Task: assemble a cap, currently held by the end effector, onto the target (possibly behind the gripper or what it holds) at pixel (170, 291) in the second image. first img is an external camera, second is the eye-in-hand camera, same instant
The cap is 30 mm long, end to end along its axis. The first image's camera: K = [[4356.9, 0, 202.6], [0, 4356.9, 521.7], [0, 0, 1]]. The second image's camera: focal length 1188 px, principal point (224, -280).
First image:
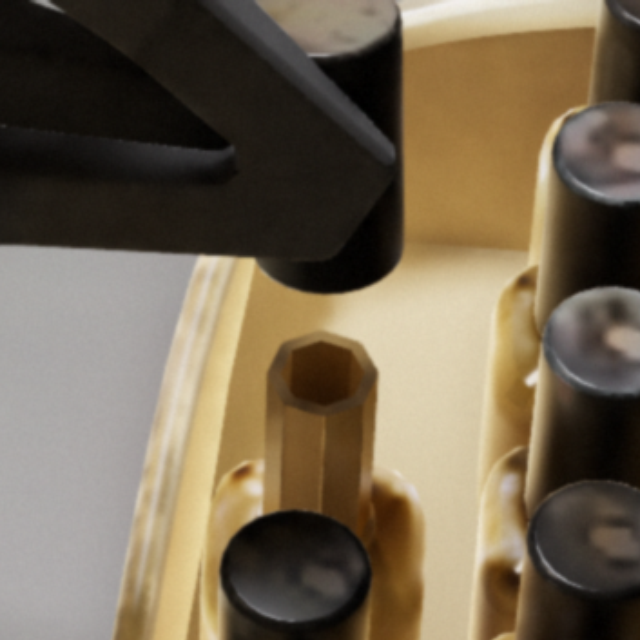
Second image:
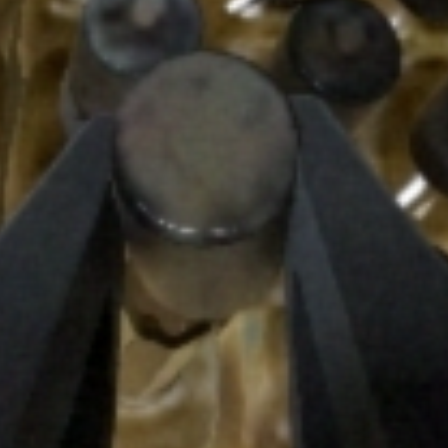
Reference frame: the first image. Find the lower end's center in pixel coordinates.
(328, 252)

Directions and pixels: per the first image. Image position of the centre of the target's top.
(322, 373)

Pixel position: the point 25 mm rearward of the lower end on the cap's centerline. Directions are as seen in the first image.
(323, 51)

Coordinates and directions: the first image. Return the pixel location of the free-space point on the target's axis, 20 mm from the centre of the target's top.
(328, 251)

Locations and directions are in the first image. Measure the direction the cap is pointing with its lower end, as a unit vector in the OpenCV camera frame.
[0.04, 0.76, 0.65]

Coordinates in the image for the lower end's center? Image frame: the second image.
(208, 235)

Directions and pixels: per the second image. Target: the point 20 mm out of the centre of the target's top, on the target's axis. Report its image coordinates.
(207, 235)

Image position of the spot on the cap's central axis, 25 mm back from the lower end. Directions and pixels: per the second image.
(205, 157)

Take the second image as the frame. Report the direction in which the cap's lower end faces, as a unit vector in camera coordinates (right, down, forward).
[0.00, 0.60, 0.80]

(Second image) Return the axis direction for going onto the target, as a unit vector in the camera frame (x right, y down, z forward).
[-0.21, 0.64, 0.74]

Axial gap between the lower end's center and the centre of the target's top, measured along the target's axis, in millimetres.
19.9 mm

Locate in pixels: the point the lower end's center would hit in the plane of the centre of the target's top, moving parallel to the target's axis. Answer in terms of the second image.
(172, 291)

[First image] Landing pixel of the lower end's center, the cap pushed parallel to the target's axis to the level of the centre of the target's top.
(322, 374)

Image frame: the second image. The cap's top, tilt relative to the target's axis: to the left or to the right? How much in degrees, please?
Left, 12°

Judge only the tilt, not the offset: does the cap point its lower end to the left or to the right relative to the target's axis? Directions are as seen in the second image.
Right

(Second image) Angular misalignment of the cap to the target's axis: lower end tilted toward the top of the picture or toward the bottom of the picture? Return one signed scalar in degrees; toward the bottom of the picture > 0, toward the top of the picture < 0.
-4

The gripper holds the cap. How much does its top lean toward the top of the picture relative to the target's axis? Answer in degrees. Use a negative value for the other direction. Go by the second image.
-4
